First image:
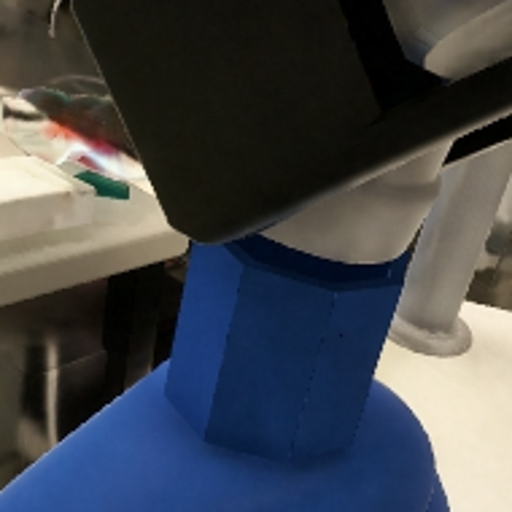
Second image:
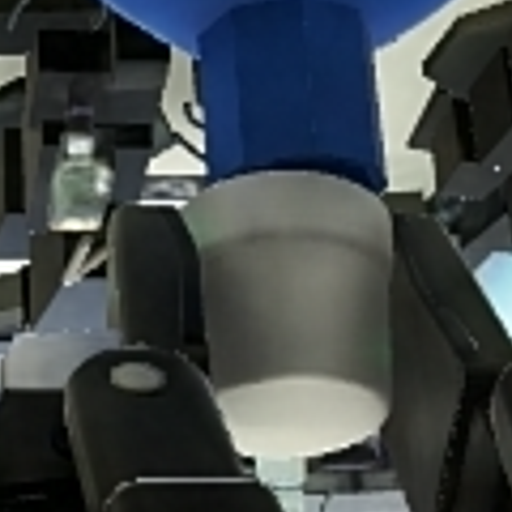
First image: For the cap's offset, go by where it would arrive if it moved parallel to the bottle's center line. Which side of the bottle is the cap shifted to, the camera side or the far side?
The far side, 4 mm.
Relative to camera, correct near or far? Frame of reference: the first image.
Near
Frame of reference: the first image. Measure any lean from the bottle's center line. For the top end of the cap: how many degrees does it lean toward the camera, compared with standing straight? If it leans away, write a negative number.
+3.1°
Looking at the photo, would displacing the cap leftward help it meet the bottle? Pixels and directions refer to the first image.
No
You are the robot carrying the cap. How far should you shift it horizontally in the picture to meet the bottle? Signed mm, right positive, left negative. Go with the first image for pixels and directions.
+3 mm
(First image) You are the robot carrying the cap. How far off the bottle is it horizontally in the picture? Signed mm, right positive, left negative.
-3 mm
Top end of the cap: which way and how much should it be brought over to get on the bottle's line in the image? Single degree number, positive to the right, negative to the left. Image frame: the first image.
-11.7°
